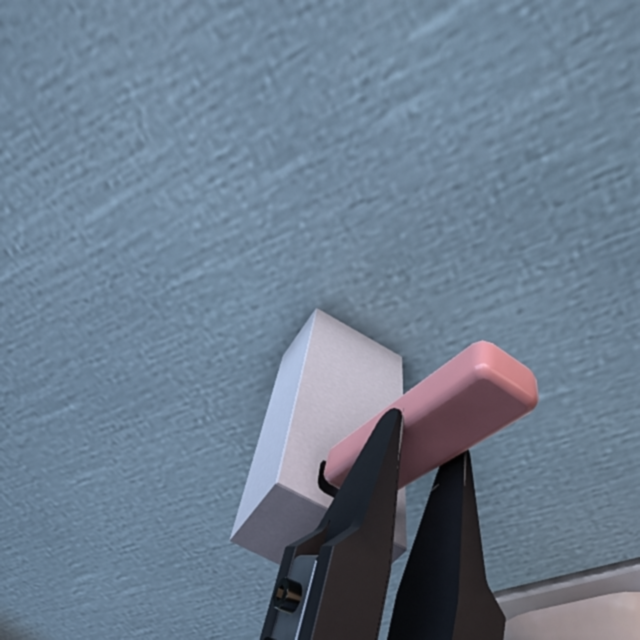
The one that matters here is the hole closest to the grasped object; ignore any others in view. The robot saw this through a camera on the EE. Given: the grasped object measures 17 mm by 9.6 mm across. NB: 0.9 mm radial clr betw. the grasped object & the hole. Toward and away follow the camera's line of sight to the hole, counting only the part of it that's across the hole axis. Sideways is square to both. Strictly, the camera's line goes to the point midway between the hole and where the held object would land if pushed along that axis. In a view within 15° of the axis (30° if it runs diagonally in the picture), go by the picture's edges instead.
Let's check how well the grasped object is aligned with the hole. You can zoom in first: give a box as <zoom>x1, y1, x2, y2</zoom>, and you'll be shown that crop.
<zoom>270, 270, 620, 620</zoom>
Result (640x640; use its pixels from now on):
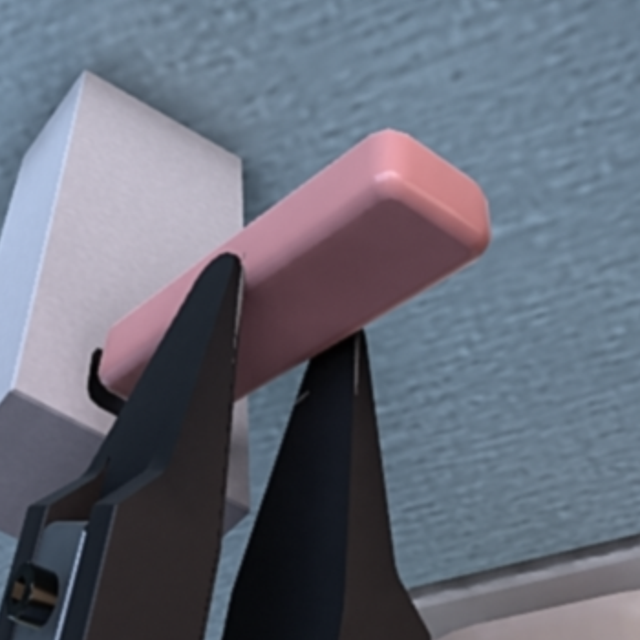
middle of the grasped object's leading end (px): [140, 383]
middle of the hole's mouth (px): [145, 399]
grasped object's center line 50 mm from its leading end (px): [396, 214]
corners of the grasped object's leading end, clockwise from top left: [102, 331], [188, 381], [180, 436], [90, 386]
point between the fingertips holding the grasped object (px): [291, 278]
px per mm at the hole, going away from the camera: 4.5
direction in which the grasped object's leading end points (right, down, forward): [-0.55, 0.55, 0.63]
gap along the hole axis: 1.6 mm
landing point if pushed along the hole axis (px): [135, 390]
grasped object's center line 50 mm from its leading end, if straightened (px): [361, 138]

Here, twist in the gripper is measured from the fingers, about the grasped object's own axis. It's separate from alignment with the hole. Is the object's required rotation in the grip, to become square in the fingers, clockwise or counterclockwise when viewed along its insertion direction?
Counterclockwise

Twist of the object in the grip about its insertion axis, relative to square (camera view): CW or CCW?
CW

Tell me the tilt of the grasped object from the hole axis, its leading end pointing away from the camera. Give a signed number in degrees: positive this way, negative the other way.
9

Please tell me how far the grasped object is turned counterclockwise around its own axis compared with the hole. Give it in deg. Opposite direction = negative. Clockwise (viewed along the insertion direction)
2
